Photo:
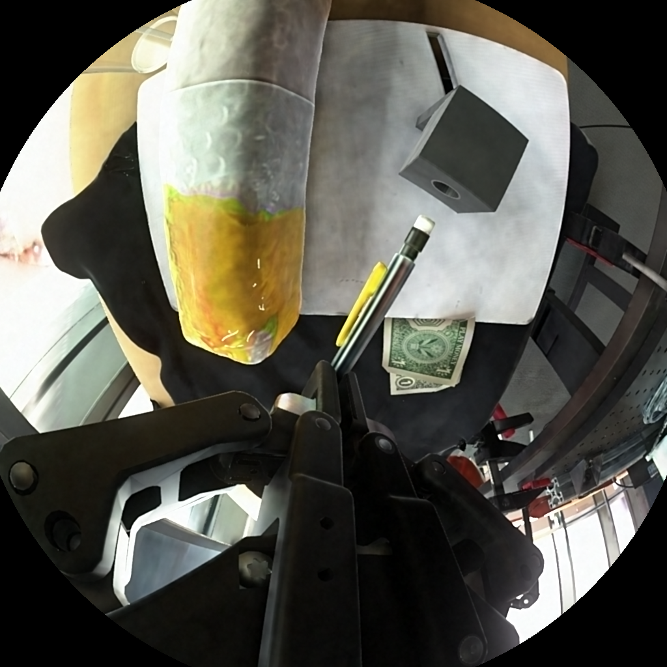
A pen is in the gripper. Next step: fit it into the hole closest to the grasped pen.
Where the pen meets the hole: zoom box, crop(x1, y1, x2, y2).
crop(360, 130, 520, 290)
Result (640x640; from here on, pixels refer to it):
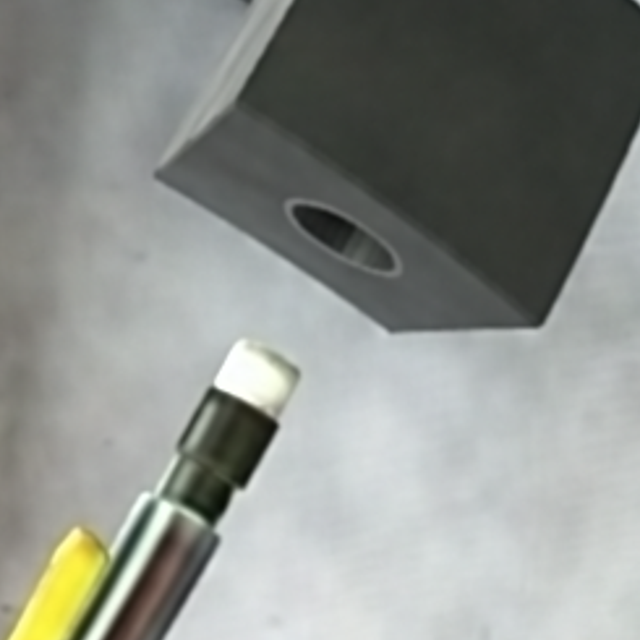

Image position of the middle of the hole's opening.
[343, 237]

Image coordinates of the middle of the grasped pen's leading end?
[272, 355]

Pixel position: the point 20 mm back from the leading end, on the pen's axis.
[163, 548]

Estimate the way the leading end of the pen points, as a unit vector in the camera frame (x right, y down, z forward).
[0.45, -0.81, -0.38]

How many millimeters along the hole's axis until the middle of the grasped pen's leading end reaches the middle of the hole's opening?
12.6 mm

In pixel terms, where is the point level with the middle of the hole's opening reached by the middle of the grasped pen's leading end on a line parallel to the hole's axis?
[336, 241]

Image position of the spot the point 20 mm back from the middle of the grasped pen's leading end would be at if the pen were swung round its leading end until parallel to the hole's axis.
[162, 547]
